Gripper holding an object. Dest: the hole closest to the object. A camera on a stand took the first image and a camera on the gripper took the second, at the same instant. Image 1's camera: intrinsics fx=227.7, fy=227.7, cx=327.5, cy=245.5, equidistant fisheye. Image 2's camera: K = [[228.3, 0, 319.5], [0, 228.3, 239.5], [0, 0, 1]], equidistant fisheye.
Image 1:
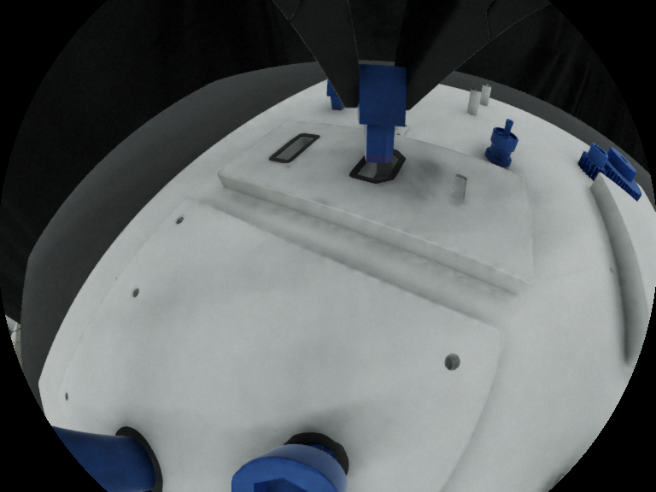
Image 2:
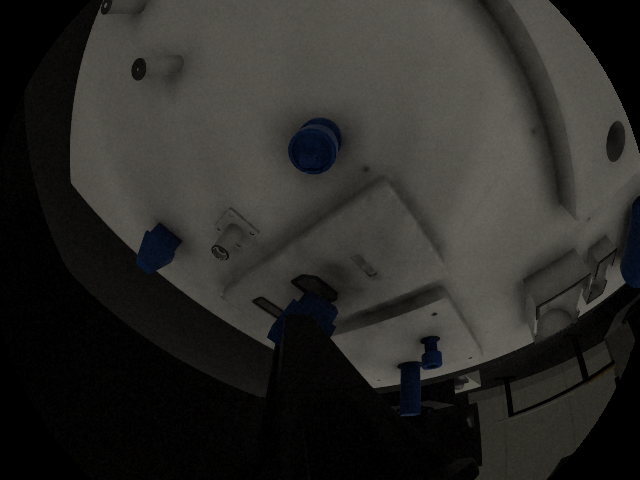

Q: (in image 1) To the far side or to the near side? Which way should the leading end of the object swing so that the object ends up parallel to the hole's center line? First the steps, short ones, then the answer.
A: If it were straight, the object would be seen about 58° from end-on
It's seen about 77° from end-on
Its tail end leans 77 - 58 = 19° to the far side, so its leading end points to the near side
So: far side
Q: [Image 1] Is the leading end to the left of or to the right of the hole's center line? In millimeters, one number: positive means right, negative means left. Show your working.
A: Leading end at (377, 156), hole at (380, 163)
Gap along the axis ≈ 5.3 mm
Pushed straight in, it lands at (376, 169)
Its miss has a component of 3.7 px left
Scale that way ≈ 2.96 px/mm
Offset = 3.7 / 2.96 = 1.2 mm
So: -1.2
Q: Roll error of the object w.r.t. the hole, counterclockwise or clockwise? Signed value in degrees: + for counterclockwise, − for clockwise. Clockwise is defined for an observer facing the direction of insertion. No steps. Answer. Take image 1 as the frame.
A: 25
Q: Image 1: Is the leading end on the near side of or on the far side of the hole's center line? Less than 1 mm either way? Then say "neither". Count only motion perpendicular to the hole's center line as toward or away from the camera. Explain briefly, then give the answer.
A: Image 1: leading end at (377, 156), hole at (380, 163)
Image 2: leading end at (321, 303), hole at (316, 289)
Let g be the gap along the axis, d the offset away from image 1's camera, and s the offset to the right in image 1
s ≈ -1.3 mm
In image 1 it looks 2.2 mm out along the axis: 0.84 g + 0.55 d + 0.01 s = 2.2
In image 2 it looks 3.5 mm across the axis (right is positive): -0.95 d + 0.31 s = 3.5
Solving: g = 5.3 mm, d = -4.1 mm
So: near side
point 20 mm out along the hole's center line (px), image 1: (381, 108)
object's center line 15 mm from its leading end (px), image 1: (378, 109)
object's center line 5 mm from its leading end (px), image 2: (316, 310)
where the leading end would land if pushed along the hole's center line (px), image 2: (323, 294)
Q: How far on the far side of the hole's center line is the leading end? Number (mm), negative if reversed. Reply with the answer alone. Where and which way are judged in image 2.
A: 2.5
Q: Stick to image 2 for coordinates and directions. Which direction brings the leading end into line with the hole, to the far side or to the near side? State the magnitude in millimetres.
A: 2.5 mm to the near side
